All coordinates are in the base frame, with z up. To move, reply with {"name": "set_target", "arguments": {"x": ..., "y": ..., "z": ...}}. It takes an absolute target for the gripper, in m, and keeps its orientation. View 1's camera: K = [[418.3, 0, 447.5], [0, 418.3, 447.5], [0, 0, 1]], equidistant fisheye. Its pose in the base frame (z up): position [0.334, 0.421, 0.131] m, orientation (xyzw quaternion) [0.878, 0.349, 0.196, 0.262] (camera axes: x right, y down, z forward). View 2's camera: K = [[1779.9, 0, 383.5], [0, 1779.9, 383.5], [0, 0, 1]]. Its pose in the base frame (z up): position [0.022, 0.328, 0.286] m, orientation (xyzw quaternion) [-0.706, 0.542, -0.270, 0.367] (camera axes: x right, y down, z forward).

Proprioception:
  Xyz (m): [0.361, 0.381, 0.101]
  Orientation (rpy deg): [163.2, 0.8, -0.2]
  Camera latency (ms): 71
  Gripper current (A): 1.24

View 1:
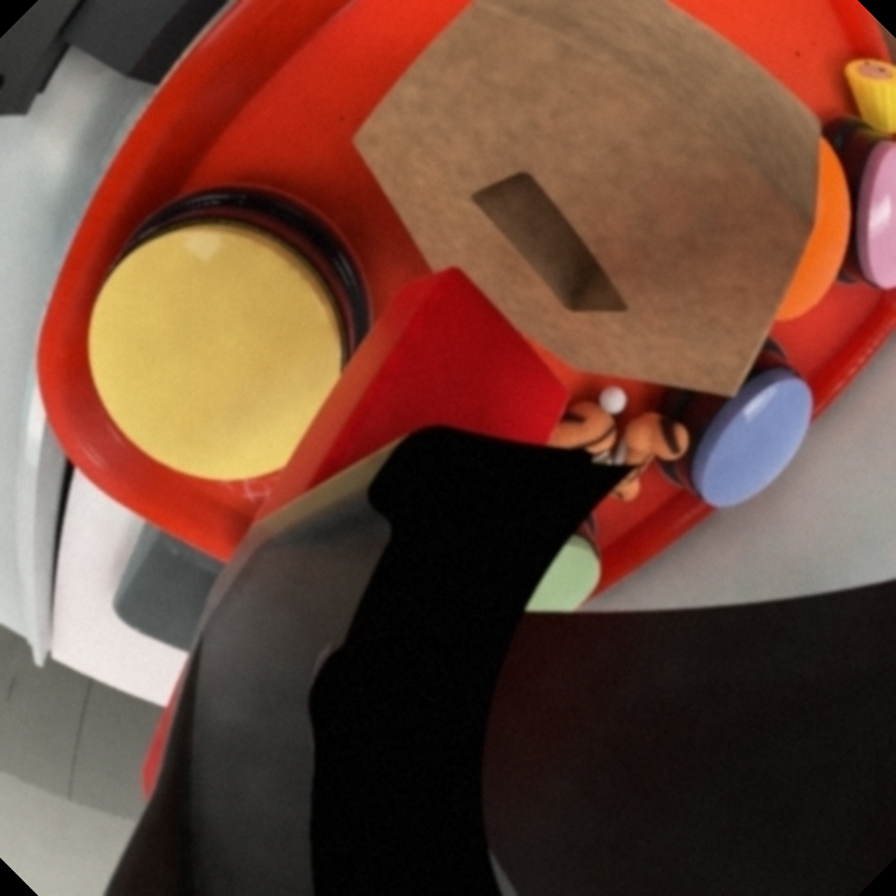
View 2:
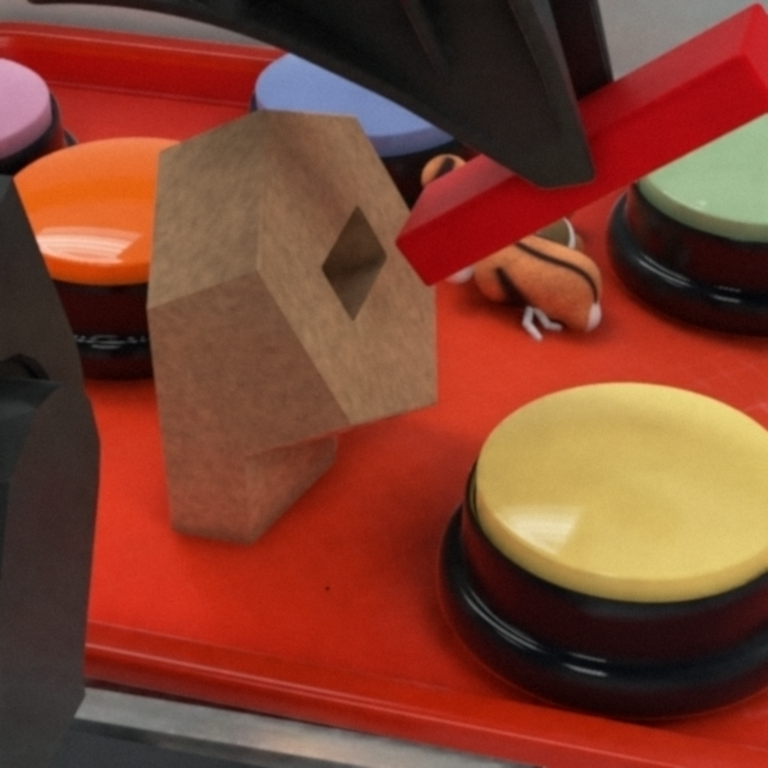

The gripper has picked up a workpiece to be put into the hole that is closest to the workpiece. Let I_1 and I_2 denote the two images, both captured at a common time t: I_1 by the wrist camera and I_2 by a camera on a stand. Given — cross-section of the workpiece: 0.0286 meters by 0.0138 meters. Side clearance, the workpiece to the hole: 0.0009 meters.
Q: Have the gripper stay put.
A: {"name": "set_target", "arguments": {"x": 0.361, "y": 0.381, "z": 0.101}}
